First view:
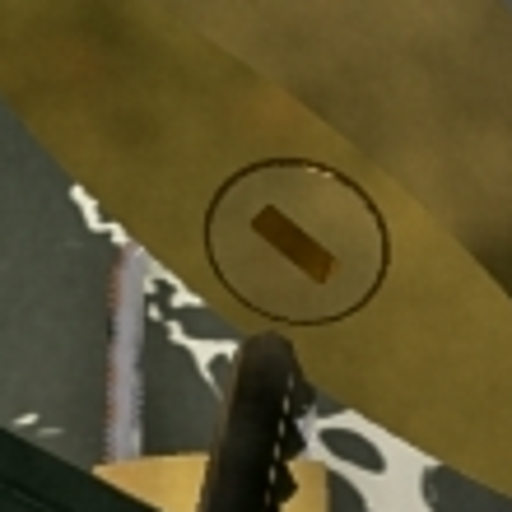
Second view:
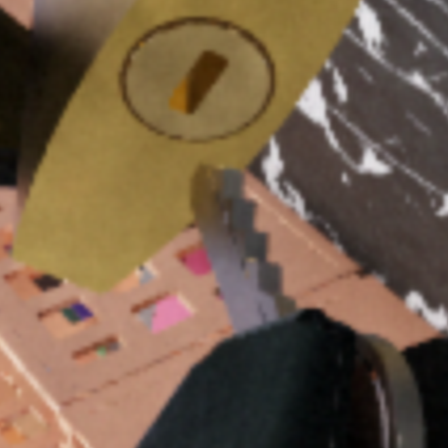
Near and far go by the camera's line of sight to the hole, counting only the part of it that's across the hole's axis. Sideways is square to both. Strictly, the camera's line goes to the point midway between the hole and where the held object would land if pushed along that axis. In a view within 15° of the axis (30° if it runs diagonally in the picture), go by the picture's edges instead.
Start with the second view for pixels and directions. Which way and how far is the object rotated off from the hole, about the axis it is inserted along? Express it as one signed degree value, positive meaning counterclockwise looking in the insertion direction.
+10°
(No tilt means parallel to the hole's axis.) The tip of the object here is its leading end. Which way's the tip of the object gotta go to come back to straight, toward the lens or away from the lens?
Toward
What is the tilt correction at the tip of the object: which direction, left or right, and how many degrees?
Right, 12°
